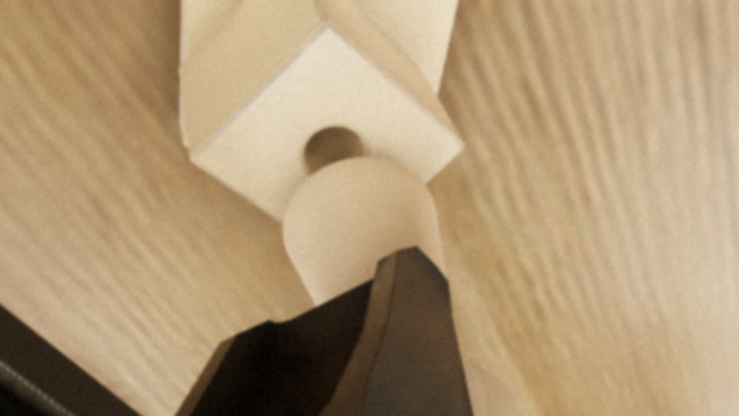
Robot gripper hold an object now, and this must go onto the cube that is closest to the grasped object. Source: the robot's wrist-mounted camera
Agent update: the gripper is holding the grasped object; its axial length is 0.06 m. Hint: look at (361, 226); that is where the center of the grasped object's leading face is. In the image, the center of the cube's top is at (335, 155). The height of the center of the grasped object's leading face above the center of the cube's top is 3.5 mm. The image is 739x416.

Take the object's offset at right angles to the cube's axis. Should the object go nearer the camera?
Yes
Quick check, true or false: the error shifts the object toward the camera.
False
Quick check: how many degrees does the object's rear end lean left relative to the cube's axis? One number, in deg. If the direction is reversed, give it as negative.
0.4
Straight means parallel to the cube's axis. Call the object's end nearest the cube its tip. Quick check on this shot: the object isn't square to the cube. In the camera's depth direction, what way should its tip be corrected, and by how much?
Toward the camera, 6.9°
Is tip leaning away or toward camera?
away
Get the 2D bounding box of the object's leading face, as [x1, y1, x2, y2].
[283, 156, 435, 290]
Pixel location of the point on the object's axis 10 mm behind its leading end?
(372, 259)
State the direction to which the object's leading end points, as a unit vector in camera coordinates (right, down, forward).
[-0.28, -0.55, 0.78]
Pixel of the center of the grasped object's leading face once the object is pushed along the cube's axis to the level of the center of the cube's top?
(356, 213)
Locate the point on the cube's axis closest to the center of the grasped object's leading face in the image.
(339, 167)
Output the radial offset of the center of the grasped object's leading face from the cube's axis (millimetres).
11.7 mm
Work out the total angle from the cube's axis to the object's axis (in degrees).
6.9 degrees
